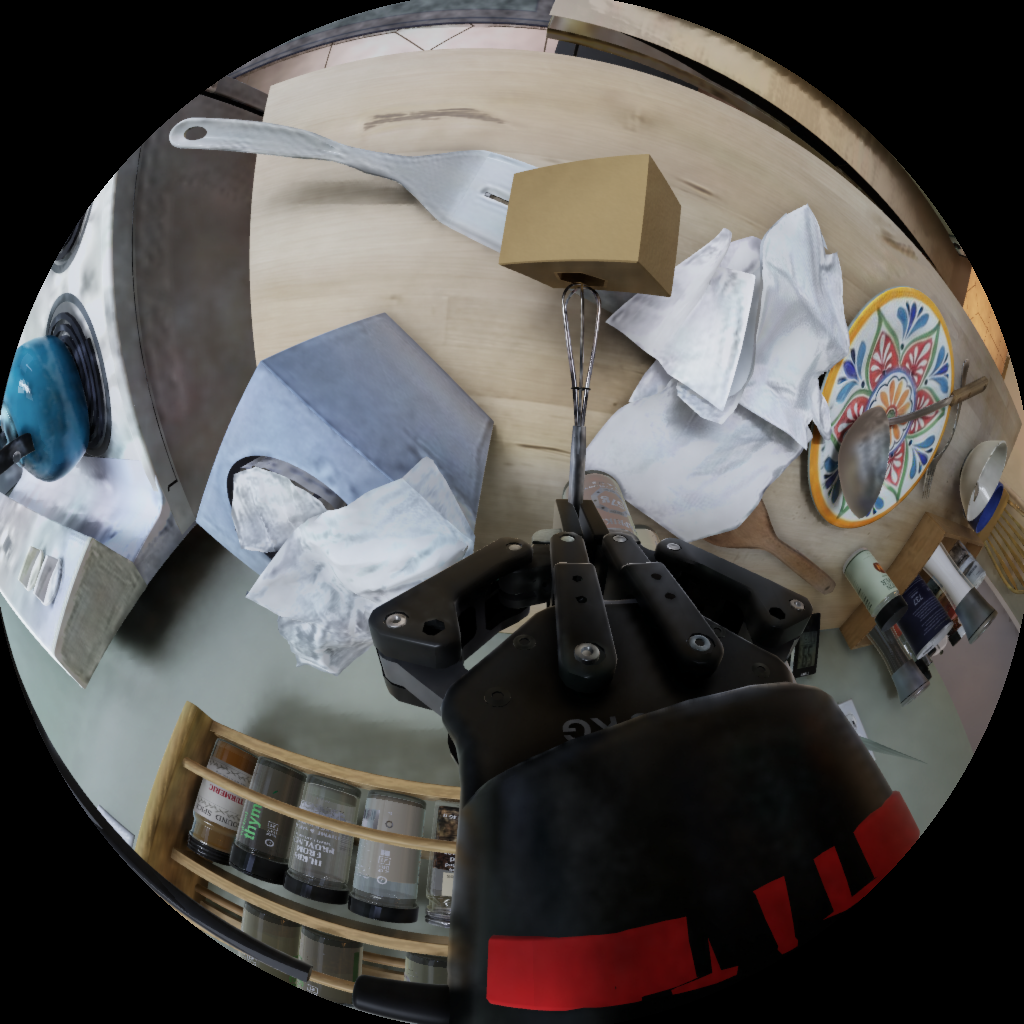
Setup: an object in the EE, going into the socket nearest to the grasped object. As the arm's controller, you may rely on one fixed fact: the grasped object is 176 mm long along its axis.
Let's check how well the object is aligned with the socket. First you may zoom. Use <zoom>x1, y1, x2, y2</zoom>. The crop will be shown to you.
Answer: <zoom>510, 250, 690, 430</zoom>
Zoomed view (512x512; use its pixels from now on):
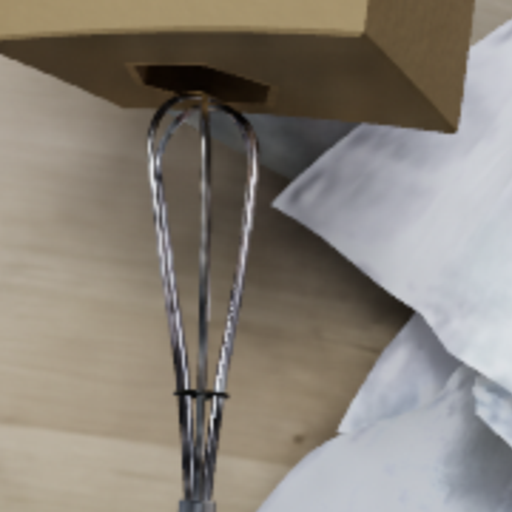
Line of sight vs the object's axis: 69 degrees
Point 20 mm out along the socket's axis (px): (184, 206)
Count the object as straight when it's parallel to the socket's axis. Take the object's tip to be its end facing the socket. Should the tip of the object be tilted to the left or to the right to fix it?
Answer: The tip should be tilted to the right.
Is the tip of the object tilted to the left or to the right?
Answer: The tip is tilted to the left.
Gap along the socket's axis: 0.6 mm
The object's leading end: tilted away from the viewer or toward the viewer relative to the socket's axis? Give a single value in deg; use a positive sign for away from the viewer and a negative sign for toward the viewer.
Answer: 7
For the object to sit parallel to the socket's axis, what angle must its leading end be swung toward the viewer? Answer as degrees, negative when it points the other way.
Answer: 7
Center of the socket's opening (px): (203, 84)
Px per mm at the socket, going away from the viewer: 1.6
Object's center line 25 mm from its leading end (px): (203, 242)
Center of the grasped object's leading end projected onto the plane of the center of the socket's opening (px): (204, 89)
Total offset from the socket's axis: 2.8 mm
